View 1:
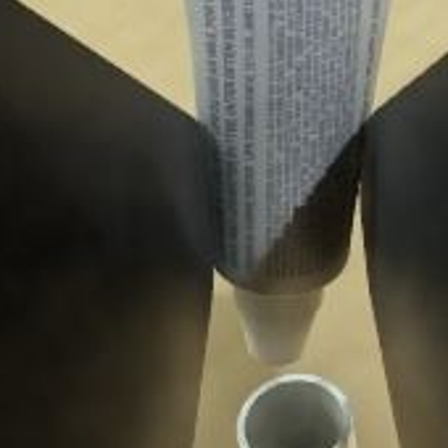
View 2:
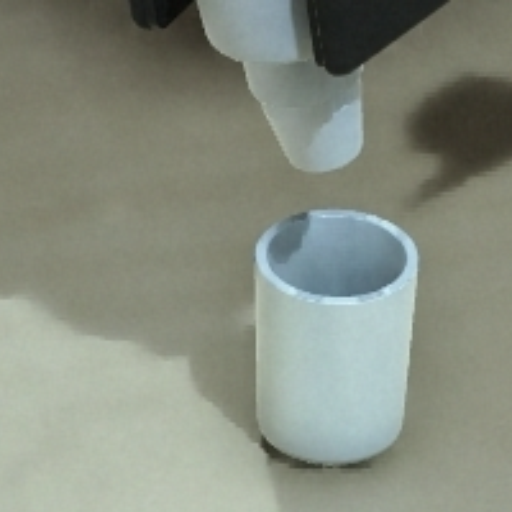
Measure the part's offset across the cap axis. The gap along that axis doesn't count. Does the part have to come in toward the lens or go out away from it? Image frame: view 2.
out
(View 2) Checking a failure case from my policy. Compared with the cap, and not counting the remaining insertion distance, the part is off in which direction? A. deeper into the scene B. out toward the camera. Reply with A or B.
B
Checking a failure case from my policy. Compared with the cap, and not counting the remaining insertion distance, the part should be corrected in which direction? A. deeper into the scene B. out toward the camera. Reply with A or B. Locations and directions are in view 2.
A
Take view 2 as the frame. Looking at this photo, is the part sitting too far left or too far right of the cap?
It's sitting too far left.
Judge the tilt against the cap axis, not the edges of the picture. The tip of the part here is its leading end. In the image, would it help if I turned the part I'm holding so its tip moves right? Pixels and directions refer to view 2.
No
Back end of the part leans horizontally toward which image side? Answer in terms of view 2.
Left
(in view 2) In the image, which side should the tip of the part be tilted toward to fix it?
Left
